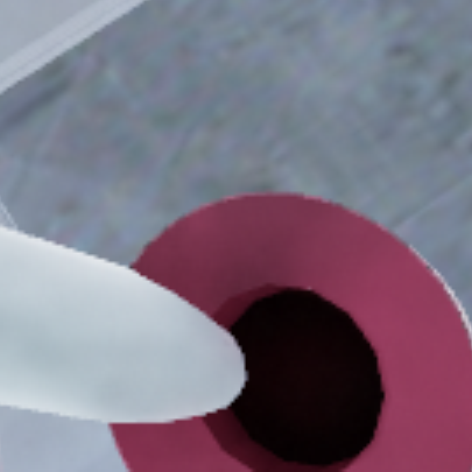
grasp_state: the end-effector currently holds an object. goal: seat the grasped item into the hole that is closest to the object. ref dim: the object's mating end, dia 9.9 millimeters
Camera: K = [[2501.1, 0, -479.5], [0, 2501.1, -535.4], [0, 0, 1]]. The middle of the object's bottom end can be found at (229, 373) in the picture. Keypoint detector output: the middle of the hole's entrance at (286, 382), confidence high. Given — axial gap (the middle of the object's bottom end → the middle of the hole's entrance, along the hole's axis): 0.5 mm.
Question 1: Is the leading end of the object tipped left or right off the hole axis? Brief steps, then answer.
Leading end at (229, 373)
30 mm back along its center line: (101, 340)
If it were straight, that would be at (188, 381)
The difference has a component of 85.5 px left
At about 14.82 px/mm, that's 85.5 / 14.82 = 5.8 mm
Its back end leans asin(5.8 / 30) = 11° that way, so its leading end points right
Answer: Right
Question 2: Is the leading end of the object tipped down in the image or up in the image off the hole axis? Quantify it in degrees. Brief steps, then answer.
Leading end at (229, 373)
30 mm back along its center line: (101, 340)
If it were straight, that would be at (188, 381)
The difference has a component of 40.2 px up in the image
At about 15.47 px/mm, that's 40.2 / 15.47 = 2.6 mm
Its back end leans asin(2.6 / 30) = 5° that way, so its leading end points down in the image
Answer: 5 degrees down
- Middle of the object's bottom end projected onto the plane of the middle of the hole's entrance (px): (230, 373)
